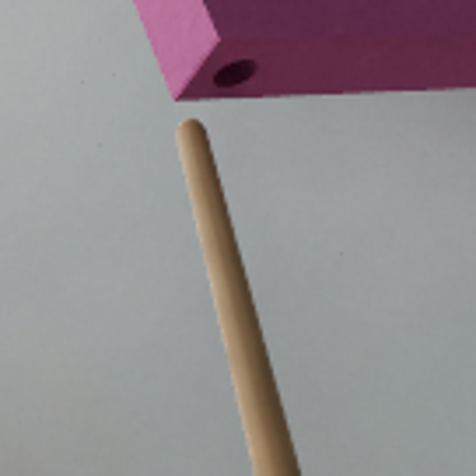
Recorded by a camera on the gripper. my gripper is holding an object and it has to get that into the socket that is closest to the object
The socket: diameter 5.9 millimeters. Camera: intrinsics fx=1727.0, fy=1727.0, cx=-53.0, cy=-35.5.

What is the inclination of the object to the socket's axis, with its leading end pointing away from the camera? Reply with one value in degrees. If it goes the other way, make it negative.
15.9

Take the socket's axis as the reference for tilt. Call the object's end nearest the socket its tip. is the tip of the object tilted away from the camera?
yes

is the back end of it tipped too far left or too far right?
left

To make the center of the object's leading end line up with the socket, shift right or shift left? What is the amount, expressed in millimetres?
Right, 8 mm
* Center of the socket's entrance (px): (235, 73)
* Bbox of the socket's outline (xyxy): [213, 59, 258, 86]
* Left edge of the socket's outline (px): (213, 82)
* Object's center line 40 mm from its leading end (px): (258, 395)
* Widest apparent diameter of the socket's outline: 48 px
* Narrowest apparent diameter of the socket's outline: 22 px
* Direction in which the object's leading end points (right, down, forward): [-0.08, -0.65, 0.75]
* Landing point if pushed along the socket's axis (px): (176, 92)
